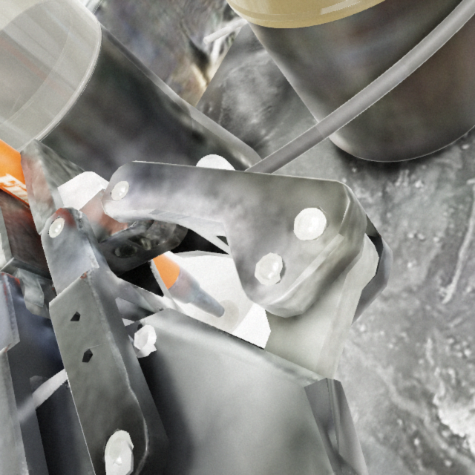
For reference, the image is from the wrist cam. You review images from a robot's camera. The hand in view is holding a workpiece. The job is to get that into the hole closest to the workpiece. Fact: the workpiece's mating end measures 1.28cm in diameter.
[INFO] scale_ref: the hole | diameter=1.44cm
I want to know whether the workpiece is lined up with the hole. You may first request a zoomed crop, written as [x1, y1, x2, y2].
[160, 270, 270, 380]
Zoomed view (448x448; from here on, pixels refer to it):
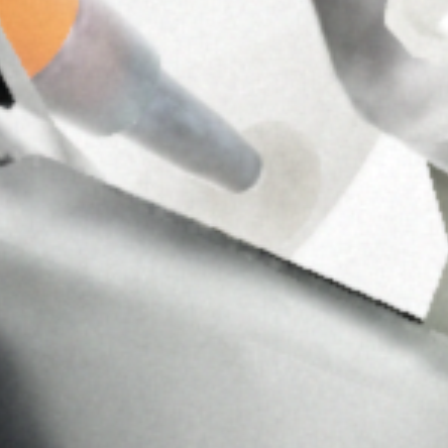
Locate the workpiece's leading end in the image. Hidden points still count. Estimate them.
x=256, y=180
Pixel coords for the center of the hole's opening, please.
x=263, y=185
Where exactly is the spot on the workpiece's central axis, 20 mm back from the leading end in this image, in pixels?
x=136, y=99
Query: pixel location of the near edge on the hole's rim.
x=312, y=211
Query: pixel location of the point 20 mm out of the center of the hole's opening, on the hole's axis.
x=160, y=130
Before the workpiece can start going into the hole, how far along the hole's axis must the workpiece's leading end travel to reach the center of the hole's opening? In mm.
1.2 mm
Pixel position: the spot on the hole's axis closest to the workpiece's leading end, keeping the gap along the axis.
x=257, y=182
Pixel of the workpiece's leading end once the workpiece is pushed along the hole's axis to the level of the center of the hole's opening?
x=262, y=182
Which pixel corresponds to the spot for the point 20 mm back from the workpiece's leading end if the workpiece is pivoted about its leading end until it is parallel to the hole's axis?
x=153, y=125
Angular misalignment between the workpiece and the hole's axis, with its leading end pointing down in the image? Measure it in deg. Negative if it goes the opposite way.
4
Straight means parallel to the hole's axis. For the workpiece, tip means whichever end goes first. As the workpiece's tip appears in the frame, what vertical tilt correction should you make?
Tip tilted up
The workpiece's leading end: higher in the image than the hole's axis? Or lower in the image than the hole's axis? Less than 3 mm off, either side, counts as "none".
none
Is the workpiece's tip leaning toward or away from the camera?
It's leaning toward the camera.
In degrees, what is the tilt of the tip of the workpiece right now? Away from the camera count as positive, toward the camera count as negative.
-11°
